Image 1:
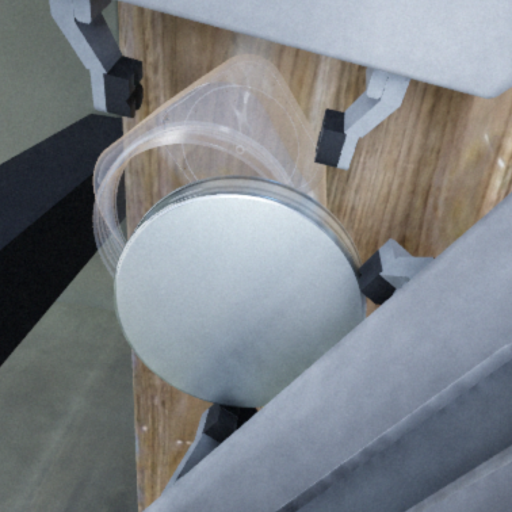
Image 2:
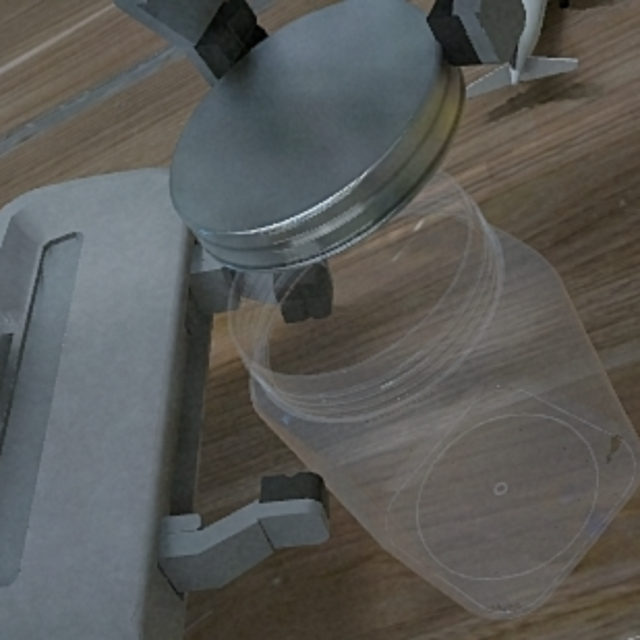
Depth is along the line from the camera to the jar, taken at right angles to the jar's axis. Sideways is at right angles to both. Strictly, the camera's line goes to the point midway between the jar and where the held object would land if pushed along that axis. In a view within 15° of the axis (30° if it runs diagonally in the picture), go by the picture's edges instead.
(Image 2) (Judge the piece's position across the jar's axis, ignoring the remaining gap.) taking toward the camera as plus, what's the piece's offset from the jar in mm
-19.2 mm
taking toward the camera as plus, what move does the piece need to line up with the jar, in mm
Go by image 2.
+19.2 mm
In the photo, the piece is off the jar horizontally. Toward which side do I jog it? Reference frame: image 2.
The left side
